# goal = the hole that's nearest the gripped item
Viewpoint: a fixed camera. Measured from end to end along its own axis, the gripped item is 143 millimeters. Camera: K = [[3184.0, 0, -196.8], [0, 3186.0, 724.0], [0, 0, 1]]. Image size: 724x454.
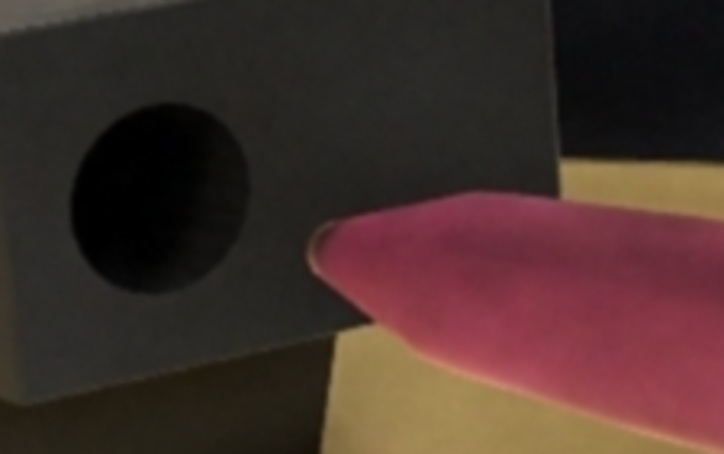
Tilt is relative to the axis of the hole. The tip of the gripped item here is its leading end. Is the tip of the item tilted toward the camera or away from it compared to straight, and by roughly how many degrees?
Toward the camera, 4°
